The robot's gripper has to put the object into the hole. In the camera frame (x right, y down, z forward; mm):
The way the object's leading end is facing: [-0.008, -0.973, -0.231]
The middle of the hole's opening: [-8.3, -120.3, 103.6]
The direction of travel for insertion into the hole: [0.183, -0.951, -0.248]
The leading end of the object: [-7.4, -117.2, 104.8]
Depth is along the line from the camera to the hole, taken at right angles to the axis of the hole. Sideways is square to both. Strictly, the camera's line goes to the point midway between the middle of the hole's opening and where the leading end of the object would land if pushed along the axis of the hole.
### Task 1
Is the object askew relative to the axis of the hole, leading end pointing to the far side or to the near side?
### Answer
far side

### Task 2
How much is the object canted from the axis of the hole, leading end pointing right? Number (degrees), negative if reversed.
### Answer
-10.6

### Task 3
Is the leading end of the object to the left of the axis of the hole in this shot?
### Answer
no

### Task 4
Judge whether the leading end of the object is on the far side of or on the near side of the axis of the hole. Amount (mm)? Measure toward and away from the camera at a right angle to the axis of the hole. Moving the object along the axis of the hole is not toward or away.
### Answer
0 mm
